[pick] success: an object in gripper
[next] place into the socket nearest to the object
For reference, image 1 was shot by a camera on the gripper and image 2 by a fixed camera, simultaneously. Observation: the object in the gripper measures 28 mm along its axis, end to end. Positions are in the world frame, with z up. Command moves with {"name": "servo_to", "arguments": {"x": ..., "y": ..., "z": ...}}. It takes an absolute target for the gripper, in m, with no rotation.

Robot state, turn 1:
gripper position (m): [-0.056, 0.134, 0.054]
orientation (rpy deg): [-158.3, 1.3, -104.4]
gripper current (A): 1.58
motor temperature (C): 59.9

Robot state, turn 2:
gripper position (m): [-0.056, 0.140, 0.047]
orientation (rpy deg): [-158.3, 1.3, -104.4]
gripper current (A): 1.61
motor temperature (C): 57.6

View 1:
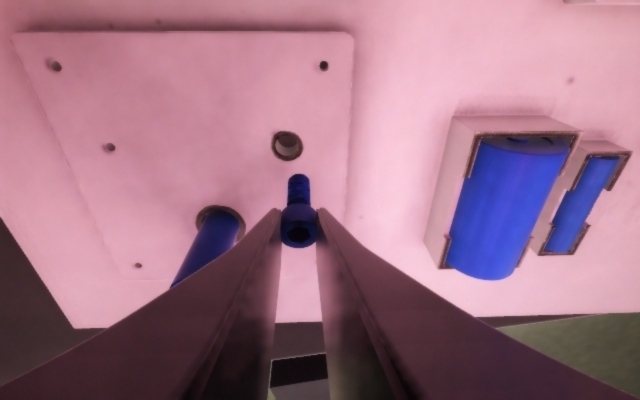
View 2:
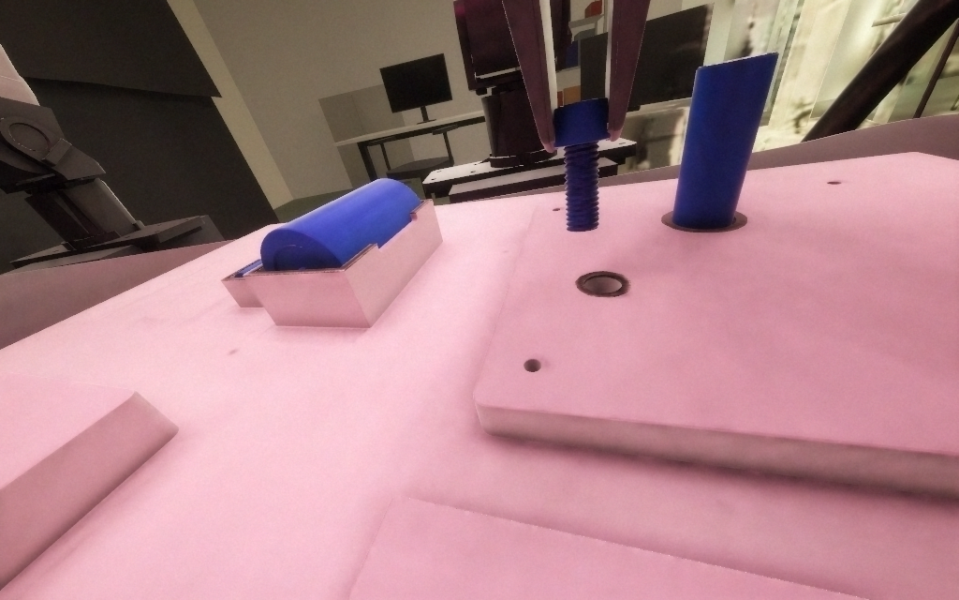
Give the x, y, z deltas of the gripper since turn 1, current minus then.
[0.000, 0.006, -0.007]

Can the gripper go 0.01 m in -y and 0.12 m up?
{"name": "servo_to", "arguments": {"x": -0.056, "y": 0.130, "z": 0.167}}
